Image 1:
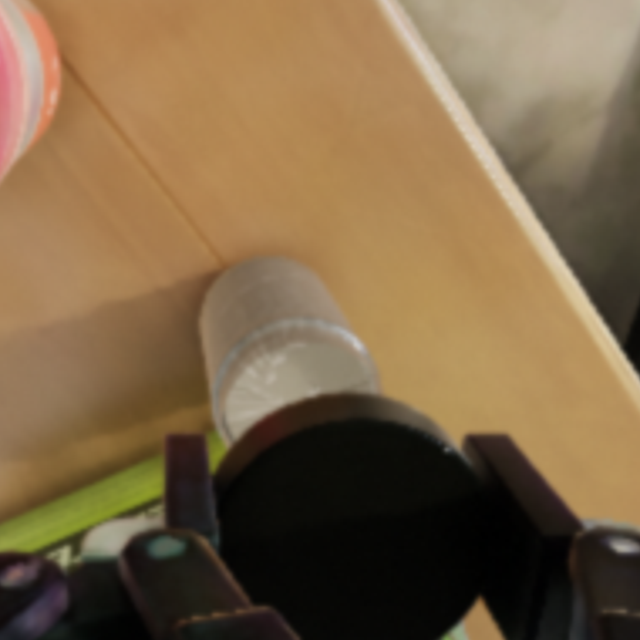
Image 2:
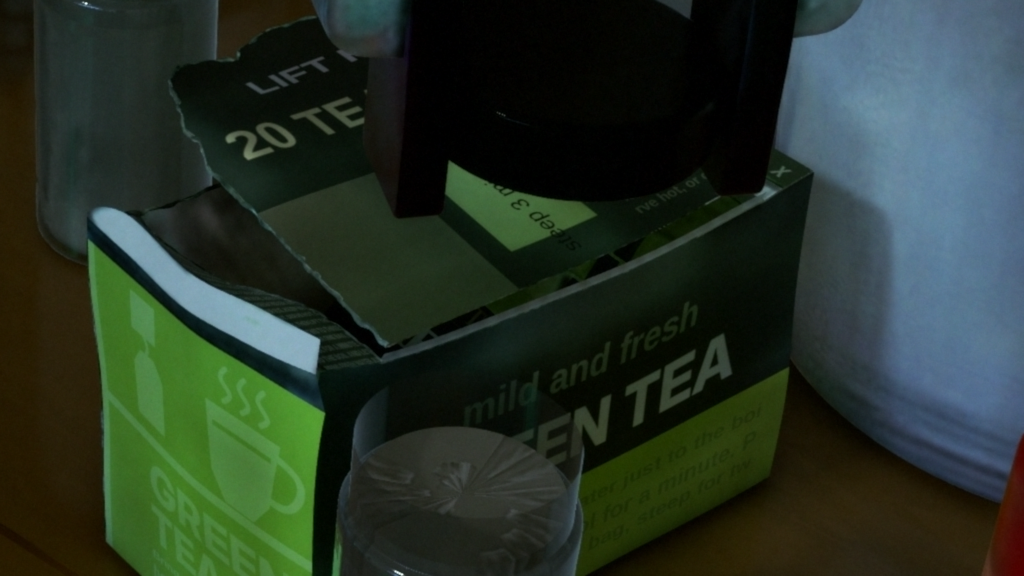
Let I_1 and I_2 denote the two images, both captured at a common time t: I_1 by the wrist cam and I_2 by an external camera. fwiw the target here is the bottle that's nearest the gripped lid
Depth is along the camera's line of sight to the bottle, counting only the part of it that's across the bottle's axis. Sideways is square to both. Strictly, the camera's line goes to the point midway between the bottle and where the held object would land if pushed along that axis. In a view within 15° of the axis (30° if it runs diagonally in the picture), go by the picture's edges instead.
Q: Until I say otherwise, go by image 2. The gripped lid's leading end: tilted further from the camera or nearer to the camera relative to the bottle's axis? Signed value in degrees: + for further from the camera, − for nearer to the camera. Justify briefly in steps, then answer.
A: If it were straight, the gripped lid would be seen about 58° from end-on
It's seen about 59° from end-on
Its back end leans 59 - 58 = 1° further from the camera, so its leading end points nearer to the camera
Final answer: -1

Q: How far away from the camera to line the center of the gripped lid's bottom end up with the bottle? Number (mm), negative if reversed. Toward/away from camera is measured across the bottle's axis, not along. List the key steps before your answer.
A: Image 2: leading end at (564, 119), bottle at (463, 494)
Image 1: leading end at (338, 518), bottle at (298, 404)
Let g be the gap along the axis, d the offset away from image 2's camera, and s the offset to the right in image 2
s ≈ 8.8 mm
In image 2 it looks 57.7 mm out along the axis: 0.76 g + 0.65 d - 0.01 s = 57.7
In image 1 it looks -0.5 mm across the axis (right is positive): -0.67 d - 0.74 s = -0.5
Solving: g = 83.7 mm, d = -9.0 mm
Final answer: 9.0
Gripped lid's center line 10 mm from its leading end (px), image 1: (348, 548)
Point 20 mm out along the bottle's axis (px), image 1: (309, 435)
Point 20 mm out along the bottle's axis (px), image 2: (473, 404)
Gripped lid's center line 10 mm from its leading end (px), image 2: (572, 62)
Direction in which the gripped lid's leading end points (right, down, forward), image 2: [-0.10, 0.81, 0.58]
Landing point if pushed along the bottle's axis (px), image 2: (509, 535)
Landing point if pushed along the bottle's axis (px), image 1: (279, 360)
